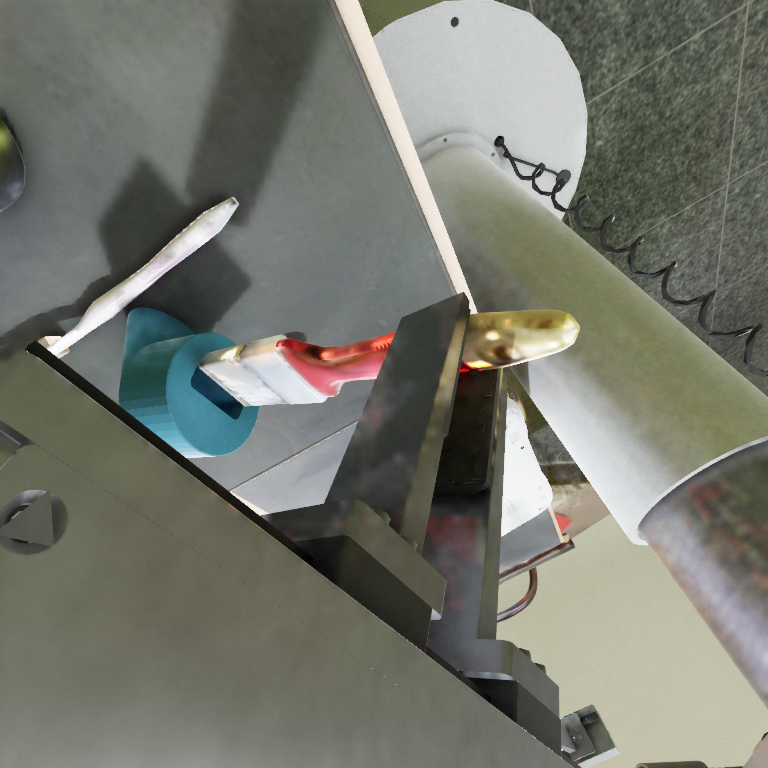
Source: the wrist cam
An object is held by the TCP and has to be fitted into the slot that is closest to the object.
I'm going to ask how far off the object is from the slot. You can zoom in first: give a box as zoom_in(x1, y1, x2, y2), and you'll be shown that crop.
zoom_in(150, 160, 520, 530)
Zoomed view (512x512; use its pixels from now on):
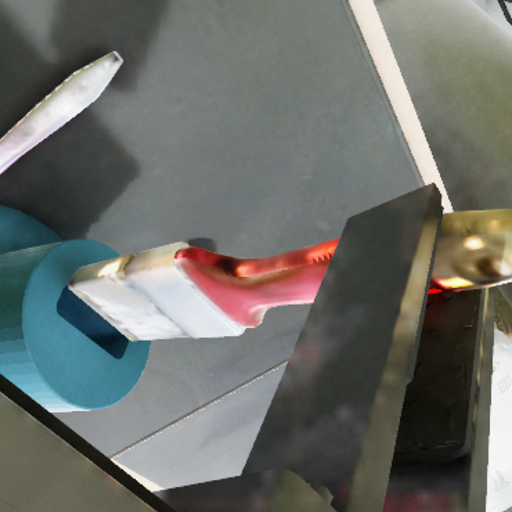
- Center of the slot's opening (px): x=95, y=323
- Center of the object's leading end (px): x=104, y=305
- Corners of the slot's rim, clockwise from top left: x=66, y=280, x=131, y=334, x=121, y=362, x=53, y=310
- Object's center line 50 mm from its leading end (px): x=172, y=294
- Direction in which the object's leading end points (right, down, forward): [-0.71, 0.07, 0.70]
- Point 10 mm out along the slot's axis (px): x=113, y=321
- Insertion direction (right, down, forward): [-0.90, 0.11, 0.43]
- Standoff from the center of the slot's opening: 7 mm
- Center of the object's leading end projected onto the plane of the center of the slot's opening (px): x=91, y=307

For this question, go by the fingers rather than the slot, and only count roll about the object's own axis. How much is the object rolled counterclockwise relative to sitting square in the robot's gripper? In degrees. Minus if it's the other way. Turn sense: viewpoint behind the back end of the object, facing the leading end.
3

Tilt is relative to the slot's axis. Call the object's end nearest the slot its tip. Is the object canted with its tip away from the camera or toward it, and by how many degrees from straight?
Tip away from the camera, 19°

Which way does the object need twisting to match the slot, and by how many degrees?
Counterclockwise, 8°

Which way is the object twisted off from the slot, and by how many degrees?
Clockwise, 8°

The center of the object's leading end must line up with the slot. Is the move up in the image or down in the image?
Down

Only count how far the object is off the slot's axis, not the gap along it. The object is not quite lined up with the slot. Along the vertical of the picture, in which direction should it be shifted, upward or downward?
Downward
